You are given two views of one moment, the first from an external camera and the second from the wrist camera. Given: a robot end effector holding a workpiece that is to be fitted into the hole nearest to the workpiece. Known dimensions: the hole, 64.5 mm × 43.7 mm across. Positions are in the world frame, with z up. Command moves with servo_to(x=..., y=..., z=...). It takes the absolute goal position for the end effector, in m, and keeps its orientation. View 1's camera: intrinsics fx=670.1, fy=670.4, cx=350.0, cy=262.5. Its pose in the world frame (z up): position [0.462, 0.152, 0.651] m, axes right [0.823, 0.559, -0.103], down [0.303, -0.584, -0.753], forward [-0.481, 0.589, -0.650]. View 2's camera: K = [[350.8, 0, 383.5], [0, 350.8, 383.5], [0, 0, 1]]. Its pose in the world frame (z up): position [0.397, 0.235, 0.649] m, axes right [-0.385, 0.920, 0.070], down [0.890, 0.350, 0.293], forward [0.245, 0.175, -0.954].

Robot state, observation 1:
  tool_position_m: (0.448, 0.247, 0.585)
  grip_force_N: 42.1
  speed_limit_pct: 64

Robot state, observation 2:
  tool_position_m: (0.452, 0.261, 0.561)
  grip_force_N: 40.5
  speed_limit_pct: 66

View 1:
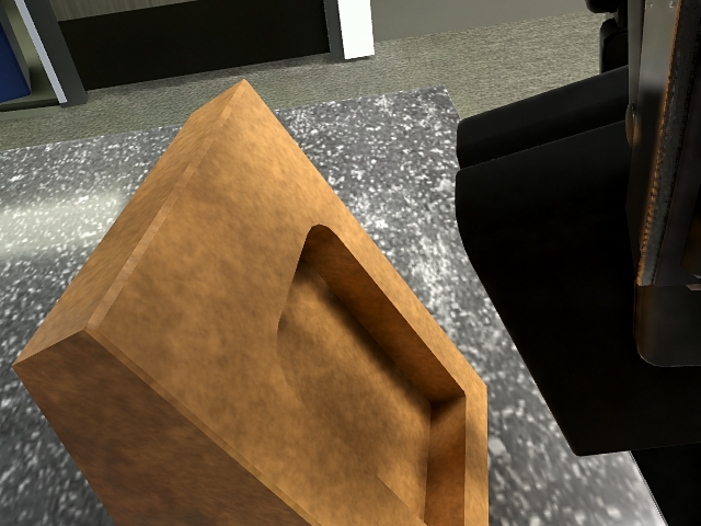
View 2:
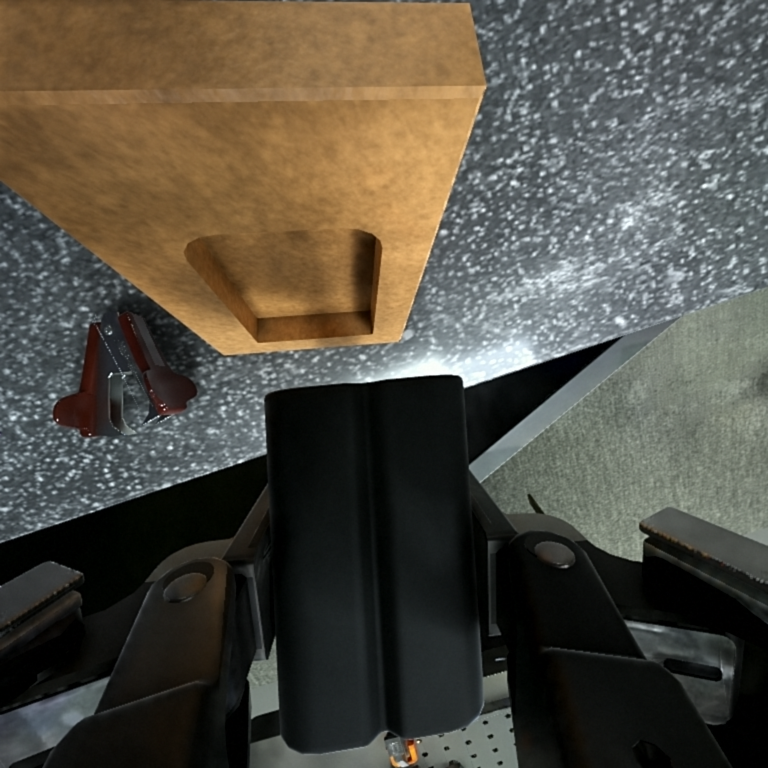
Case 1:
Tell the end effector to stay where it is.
servo_to(x=0.452, y=0.261, z=0.561)
